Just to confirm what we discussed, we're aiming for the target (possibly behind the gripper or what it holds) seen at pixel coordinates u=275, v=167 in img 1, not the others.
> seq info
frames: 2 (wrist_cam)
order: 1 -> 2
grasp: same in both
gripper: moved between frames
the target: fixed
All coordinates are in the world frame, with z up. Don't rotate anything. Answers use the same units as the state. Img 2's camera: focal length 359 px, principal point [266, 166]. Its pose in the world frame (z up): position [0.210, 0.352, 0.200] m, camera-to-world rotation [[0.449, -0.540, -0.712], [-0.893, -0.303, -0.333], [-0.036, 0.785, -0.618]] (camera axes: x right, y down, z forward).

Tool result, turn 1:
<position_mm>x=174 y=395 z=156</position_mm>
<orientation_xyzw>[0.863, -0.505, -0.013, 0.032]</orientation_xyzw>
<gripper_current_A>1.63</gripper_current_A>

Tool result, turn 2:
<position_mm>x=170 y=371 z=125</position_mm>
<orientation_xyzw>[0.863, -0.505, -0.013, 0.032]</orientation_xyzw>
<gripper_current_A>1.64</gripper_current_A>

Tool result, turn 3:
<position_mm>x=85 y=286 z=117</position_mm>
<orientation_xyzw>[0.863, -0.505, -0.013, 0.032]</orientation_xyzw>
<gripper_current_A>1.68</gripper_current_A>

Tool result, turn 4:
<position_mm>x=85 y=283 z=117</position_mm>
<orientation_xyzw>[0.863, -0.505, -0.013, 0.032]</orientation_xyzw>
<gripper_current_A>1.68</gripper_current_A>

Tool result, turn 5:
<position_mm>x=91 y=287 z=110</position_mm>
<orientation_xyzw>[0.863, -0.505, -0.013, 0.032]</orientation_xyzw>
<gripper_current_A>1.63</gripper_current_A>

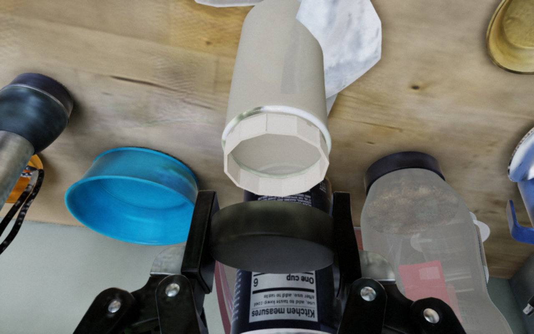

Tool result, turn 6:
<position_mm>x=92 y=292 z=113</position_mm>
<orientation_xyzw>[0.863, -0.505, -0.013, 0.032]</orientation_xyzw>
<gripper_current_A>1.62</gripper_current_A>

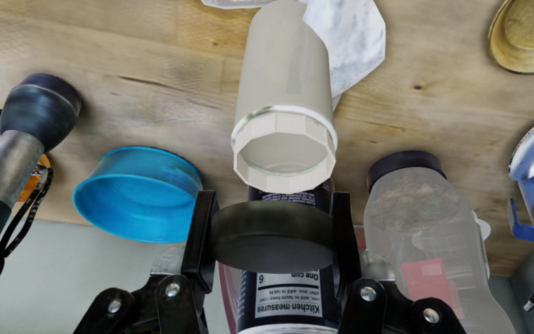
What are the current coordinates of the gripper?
x=92 y=292 z=113
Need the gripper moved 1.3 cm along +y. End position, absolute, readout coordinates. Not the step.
x=92 y=305 z=113
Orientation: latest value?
[0.863, -0.505, -0.013, 0.032]
